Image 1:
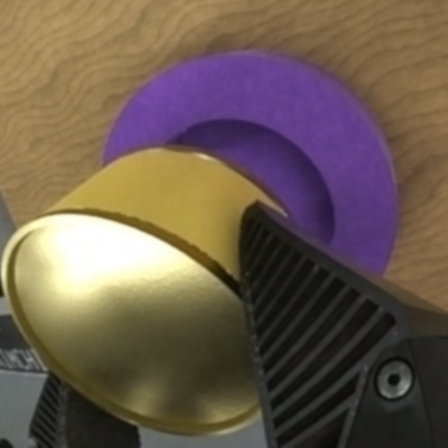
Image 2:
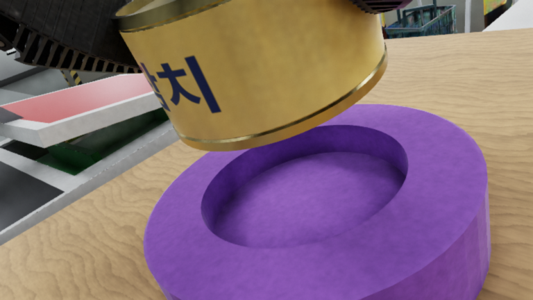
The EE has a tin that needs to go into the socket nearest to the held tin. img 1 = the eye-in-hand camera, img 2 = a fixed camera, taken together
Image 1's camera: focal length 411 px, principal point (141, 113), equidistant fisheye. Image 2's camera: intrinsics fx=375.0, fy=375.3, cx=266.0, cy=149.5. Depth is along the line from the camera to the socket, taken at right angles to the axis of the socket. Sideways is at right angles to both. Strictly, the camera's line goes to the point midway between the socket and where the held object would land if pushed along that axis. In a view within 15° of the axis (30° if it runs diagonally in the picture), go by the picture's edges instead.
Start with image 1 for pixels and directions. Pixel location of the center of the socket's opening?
(231, 220)
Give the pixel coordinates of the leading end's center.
(184, 257)
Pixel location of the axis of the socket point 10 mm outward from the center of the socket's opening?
(222, 231)
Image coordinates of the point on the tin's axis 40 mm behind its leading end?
(121, 348)
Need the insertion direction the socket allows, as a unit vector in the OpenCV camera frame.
[0.52, -0.20, 0.83]
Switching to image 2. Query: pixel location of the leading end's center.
(275, 84)
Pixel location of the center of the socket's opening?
(298, 173)
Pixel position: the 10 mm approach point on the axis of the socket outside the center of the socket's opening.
(291, 151)
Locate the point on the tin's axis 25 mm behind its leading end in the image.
(248, 13)
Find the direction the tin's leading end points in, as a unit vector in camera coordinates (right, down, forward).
[0.35, 0.79, 0.51]
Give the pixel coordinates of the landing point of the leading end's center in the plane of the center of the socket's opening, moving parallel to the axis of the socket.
(301, 168)
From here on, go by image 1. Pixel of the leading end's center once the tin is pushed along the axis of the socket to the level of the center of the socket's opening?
(224, 213)
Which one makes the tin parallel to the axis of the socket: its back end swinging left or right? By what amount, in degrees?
Left, 6°
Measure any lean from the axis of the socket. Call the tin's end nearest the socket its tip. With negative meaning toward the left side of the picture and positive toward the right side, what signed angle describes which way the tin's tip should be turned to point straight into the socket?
+6°
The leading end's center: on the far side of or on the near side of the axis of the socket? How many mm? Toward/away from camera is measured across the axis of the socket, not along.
Near side, 0.4 mm
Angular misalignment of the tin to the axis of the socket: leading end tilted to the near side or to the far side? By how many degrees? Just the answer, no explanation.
Near side, 2°
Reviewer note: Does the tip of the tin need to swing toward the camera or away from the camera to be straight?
The tip needs to swing 2° away from the camera.
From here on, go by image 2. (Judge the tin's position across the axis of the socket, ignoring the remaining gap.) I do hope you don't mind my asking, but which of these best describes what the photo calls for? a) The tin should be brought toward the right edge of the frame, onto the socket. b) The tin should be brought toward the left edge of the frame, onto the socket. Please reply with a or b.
b
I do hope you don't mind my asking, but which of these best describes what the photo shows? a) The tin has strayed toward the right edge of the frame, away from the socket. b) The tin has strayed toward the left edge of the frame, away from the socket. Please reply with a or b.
a
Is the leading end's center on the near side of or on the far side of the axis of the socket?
Far side
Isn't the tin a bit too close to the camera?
No
